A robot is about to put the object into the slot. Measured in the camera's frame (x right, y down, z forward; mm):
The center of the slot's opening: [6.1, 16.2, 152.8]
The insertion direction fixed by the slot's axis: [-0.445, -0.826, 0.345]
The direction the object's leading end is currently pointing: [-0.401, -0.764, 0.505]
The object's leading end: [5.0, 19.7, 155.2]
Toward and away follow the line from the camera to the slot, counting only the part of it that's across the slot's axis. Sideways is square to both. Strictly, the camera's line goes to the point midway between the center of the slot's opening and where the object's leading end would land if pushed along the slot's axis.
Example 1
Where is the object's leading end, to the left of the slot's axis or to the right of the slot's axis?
Left
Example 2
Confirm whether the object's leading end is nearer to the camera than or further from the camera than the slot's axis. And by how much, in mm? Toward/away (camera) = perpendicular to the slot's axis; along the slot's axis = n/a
3.2 mm further
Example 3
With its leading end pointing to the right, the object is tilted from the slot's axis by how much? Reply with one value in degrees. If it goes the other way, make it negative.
1
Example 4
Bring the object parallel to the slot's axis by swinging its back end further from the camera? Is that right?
Yes
